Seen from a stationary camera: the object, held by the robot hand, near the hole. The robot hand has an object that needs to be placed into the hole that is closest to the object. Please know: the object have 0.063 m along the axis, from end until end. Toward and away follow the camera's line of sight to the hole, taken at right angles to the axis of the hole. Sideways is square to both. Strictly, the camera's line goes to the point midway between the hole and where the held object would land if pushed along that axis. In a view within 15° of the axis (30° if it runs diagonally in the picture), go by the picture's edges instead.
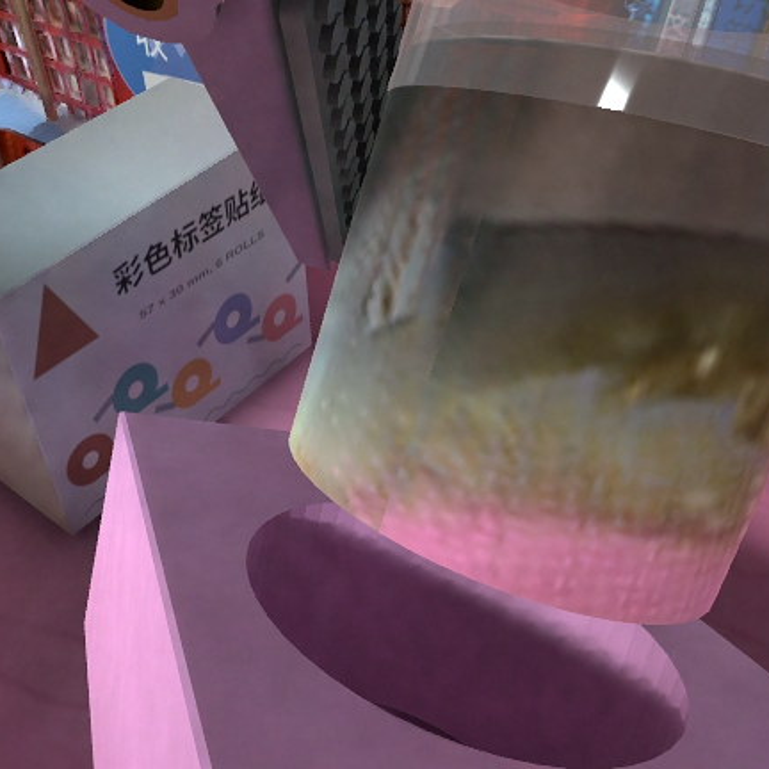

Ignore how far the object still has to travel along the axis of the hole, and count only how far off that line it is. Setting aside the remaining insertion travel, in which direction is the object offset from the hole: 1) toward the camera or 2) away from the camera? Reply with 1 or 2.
2

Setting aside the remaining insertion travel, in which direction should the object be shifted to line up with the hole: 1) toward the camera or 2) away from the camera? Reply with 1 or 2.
1

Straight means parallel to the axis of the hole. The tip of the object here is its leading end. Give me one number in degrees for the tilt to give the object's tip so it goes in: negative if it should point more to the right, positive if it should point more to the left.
-3°
